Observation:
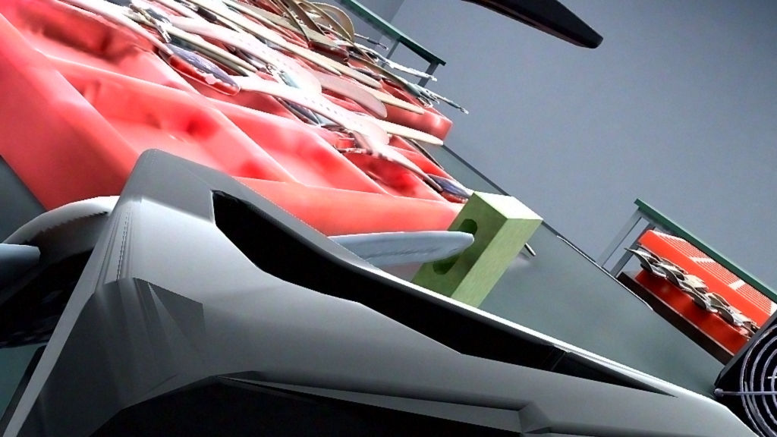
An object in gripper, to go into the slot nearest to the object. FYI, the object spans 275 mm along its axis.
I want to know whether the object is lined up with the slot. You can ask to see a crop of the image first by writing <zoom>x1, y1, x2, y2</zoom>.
<zoom>390, 170, 560, 340</zoom>
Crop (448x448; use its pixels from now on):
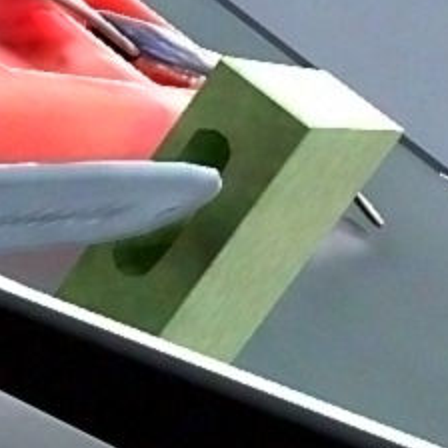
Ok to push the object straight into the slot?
No. Shift the object 3.3 mm away from the camera. Then slide it straight in.
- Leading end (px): x=189, y=204
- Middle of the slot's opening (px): x=172, y=205
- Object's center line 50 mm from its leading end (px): x=34, y=211
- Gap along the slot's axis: 2.2 mm
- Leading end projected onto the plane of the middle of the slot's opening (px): x=194, y=203
